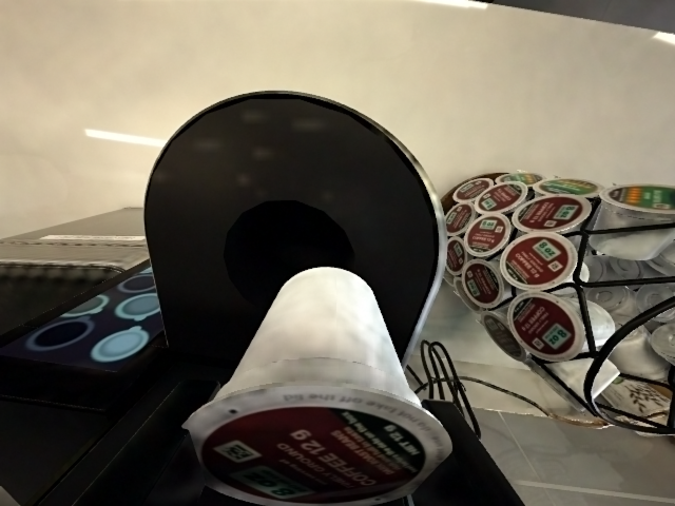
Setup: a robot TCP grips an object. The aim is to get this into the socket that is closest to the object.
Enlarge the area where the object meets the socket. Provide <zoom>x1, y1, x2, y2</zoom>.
<zoom>90, 116, 480, 506</zoom>
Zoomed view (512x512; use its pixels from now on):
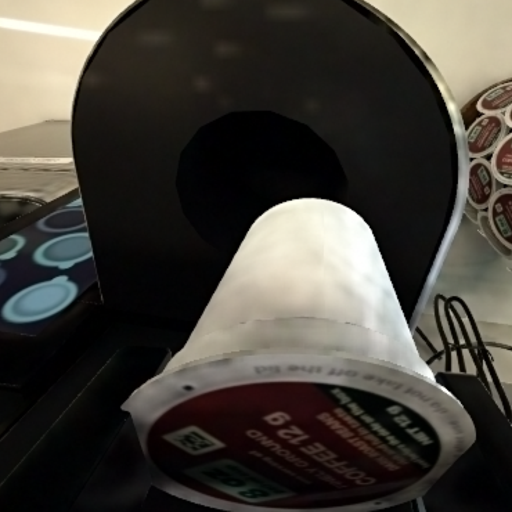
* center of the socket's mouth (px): [262, 197]
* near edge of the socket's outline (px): [284, 113]
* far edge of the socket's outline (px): [245, 262]
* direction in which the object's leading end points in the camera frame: [0.00, -0.46, 0.89]
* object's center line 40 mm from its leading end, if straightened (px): [288, 408]
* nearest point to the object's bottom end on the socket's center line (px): [250, 221]
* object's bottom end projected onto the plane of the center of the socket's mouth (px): [314, 221]
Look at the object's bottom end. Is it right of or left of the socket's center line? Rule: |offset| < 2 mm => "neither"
right
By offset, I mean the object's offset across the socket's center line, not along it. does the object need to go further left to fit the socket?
yes
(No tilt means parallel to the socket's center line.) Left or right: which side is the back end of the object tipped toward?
Right
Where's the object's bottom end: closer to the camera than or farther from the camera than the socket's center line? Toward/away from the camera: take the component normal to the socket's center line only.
farther
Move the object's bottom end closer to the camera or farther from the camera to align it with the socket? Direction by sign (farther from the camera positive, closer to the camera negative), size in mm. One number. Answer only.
-3.1
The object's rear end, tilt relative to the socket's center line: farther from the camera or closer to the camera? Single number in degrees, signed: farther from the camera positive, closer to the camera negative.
2.9
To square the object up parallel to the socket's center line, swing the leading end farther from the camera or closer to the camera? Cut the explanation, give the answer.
farther
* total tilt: 4.2°
